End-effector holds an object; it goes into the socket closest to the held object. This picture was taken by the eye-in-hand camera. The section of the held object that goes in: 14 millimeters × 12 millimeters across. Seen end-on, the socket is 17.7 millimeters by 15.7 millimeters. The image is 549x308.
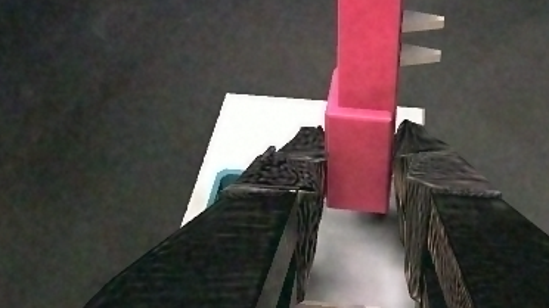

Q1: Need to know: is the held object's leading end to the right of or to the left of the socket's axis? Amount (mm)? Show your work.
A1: Leading end at (360, 186), socket at (250, 208)
Gap along the axis ≈ 11.6 mm
Pushed straight in, it lands at (358, 226)
Its miss has a component of 107.6 px to the right
Scale that way ≈ 4.94 px/mm
Offset = 107.6 / 4.94 = 21.8 mm
Final answer: 21.8 mm right
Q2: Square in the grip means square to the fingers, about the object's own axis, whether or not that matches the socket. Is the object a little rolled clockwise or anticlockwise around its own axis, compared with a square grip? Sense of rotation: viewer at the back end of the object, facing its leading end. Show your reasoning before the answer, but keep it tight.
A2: Across its leading end, its midline runs from (329, 183) to (391, 189)
Square in the fingers, that would run from (329, 185) to (391, 187)
So it's rolled about 5° clockwise
Final answer: clockwise
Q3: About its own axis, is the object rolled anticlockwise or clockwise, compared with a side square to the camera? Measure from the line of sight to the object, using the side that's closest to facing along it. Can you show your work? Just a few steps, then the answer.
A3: Across its leading end, its midline runs from (329, 183) to (391, 189)
Square to the camera, that would run from (329, 185) to (391, 187)
So it's rolled about 5° clockwise
Final answer: clockwise
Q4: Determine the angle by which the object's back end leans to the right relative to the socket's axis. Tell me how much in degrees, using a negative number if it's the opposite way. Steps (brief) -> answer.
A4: Leading end at (360, 186)
30 mm back along its center line: (363, 63)
If it were straight, that would be at (364, 65)
The difference has a component of 0.1 px to the left
At about 5.79 px/mm, that's 0.1 / 5.79 = 0.0 mm
Its back end leans asin(0.0 / 30) = 0° that way
Final answer: 0
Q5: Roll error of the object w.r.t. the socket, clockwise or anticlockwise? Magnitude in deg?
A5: 1 degree clockwise
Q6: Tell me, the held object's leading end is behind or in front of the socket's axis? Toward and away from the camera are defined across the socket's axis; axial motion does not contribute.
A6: in front
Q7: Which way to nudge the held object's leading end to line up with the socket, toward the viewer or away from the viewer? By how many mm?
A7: 5.9 mm away
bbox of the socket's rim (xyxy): [202, 173, 295, 247]
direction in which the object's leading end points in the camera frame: [-0.02, 0.84, 0.54]
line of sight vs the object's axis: 44 degrees
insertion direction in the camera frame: [-0.02, 0.83, 0.56]
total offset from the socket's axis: 22.5 mm
